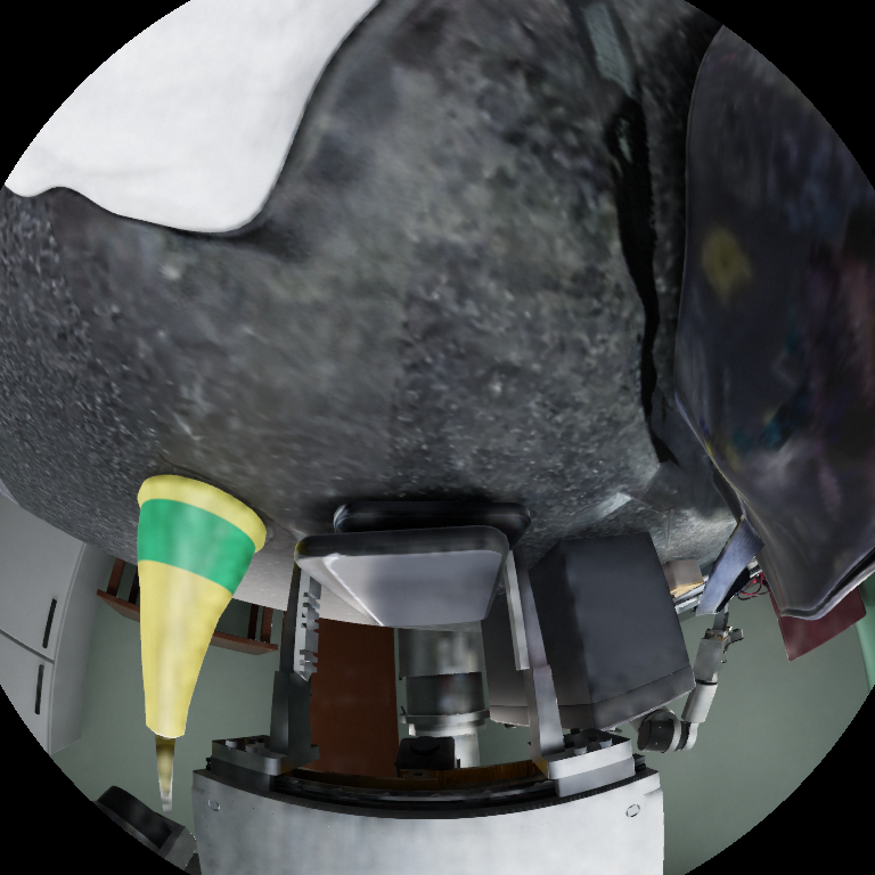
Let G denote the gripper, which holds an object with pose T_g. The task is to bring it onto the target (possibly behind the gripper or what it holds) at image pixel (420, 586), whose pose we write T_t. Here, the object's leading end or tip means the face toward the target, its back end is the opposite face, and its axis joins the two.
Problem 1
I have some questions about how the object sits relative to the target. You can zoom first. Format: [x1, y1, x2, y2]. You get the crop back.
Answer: [270, 330, 670, 730]
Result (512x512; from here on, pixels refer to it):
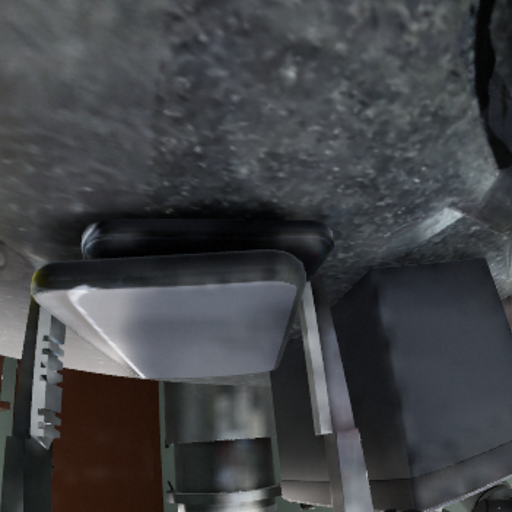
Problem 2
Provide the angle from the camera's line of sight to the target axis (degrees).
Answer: 73
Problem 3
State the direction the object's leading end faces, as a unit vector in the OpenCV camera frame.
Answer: [-0.05, -0.77, 0.64]
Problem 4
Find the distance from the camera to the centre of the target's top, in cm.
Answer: 18.9 cm
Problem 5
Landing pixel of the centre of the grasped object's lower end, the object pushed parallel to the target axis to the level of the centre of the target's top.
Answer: (190, 318)
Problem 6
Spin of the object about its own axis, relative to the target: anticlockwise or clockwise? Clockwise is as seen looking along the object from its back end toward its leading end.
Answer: anticlockwise
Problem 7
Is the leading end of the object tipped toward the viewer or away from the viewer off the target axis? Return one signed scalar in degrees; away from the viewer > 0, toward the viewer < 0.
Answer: -2
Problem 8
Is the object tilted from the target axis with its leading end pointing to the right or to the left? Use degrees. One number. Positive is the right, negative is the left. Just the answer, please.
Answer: 1
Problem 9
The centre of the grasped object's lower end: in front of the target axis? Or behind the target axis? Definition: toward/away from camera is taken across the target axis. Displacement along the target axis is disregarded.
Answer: in front
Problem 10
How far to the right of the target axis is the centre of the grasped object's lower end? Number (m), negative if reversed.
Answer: -0.0007
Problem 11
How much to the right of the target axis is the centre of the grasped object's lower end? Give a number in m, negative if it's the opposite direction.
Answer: -0.0007
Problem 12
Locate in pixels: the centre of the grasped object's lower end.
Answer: (190, 328)
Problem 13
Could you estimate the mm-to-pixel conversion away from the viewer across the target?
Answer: 0.7
